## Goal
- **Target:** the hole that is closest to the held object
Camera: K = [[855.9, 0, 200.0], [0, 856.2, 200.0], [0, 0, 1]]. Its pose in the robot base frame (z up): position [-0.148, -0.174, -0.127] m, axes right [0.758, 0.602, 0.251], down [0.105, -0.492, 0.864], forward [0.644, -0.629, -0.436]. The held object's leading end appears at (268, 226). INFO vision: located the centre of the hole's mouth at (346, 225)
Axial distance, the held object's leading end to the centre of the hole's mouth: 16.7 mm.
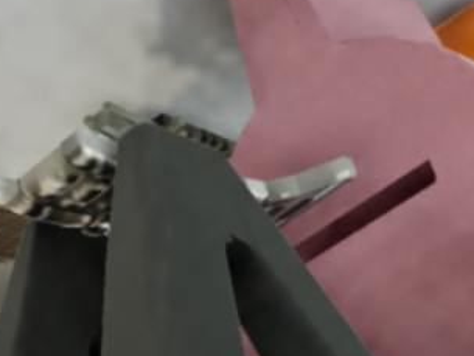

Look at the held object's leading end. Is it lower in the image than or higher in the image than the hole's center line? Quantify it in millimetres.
Lower, 2.0 mm

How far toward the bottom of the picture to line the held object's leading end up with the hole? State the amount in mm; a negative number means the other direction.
-2.0

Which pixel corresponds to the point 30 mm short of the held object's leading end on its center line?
(86, 196)

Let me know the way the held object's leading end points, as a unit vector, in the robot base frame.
[1.00, -0.03, 0.02]

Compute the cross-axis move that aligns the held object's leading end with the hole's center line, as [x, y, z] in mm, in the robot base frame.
[0.1, 1.2, -1.6]

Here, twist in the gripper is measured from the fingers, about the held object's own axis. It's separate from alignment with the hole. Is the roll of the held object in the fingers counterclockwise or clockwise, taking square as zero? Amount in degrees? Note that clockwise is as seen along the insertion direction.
0 degrees

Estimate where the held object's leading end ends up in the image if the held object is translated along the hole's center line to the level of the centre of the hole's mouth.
(344, 238)

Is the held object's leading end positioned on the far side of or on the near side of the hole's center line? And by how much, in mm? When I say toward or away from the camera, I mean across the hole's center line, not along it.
Far side, 0.1 mm

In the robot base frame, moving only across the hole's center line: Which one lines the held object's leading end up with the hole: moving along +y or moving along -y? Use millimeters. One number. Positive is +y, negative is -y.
1.2

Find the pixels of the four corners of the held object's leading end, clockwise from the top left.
(194, 267), (351, 157), (358, 176), (198, 284)

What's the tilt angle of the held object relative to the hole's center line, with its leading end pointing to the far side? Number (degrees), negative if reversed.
-1

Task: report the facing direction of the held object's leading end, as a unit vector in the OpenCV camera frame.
[0.74, 0.14, 0.65]

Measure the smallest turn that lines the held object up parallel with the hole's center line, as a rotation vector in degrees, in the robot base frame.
[0, 1, -1]

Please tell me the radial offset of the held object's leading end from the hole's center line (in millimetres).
2.0 mm

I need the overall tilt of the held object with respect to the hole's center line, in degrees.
1 degree
